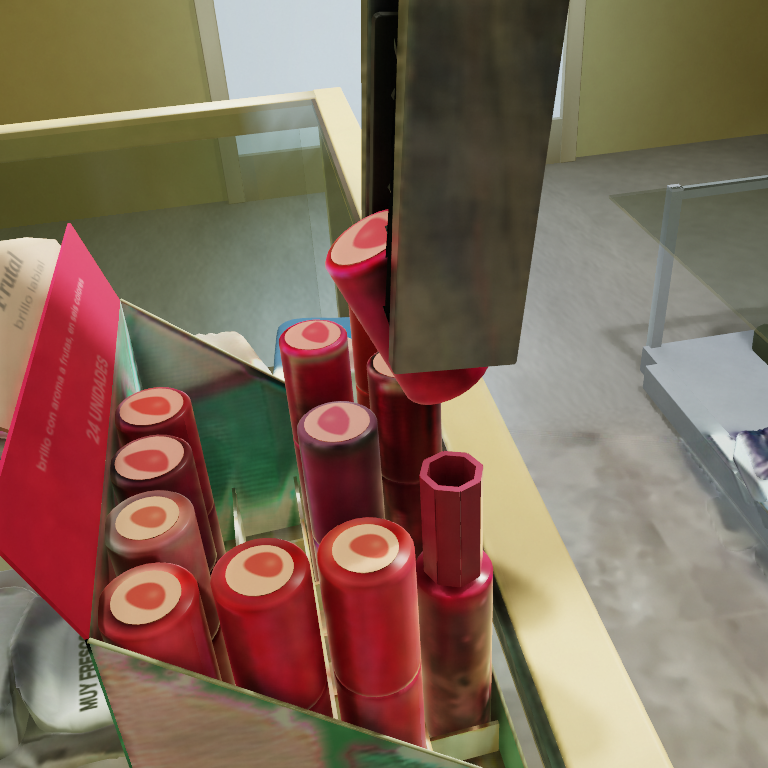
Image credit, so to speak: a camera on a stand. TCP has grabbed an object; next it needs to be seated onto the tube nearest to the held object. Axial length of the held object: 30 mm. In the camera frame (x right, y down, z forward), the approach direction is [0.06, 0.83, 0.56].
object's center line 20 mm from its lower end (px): [397, 286]
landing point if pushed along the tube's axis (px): [449, 479]
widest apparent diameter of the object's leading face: 95 px
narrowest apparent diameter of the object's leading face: 54 px
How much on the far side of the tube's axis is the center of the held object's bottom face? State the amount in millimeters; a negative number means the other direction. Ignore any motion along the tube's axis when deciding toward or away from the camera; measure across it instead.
-3
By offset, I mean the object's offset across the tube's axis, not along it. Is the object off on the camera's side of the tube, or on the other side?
the camera's side
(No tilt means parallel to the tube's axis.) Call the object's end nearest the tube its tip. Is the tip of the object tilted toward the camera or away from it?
away
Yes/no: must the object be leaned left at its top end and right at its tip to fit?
no
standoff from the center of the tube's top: 25 mm
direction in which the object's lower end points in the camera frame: [0.45, 0.70, 0.55]
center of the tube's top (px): [451, 470]
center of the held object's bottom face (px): [447, 371]
